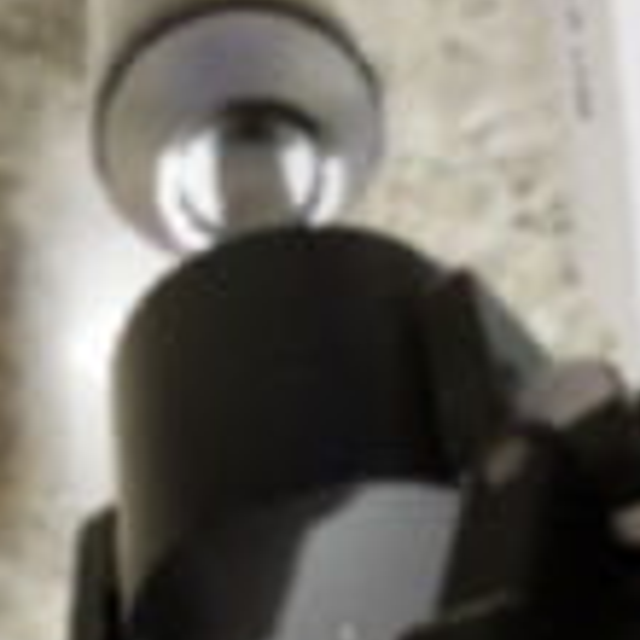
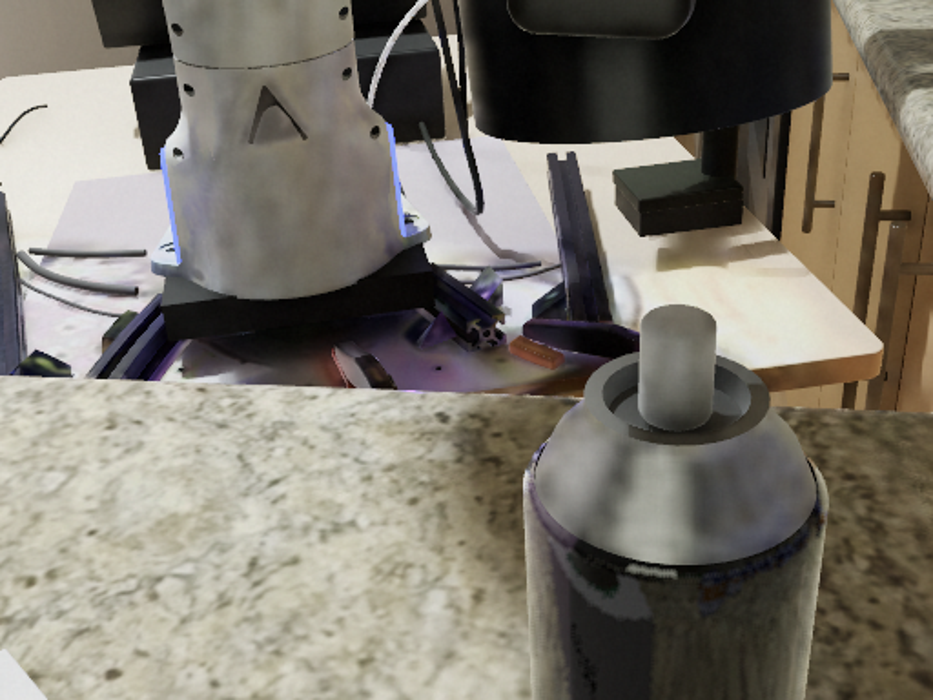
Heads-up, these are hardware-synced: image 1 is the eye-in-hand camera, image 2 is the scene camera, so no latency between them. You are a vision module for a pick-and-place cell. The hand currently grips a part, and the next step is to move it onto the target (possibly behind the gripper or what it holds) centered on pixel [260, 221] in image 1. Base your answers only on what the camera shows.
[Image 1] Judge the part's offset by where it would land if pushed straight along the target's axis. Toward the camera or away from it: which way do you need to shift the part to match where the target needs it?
Toward
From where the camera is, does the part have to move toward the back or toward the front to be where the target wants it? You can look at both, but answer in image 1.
front
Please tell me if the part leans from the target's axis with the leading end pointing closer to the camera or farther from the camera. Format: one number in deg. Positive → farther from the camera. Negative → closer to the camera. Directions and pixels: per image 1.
-8.2
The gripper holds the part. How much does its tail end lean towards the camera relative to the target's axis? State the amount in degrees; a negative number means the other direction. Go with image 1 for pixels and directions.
-8.2
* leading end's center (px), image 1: (296, 374)
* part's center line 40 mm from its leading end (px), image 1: (339, 590)
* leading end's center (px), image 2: (648, 101)
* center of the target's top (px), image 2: (678, 318)
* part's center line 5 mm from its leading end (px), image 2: (645, 67)
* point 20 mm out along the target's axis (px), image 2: (683, 199)
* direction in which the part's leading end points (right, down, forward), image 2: [0.14, 0.92, 0.38]
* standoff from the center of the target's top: 34 mm
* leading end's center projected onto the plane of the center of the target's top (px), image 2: (644, 305)
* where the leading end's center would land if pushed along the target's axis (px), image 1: (268, 259)
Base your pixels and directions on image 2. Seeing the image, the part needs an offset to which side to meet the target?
The right
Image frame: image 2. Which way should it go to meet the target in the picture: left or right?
Right
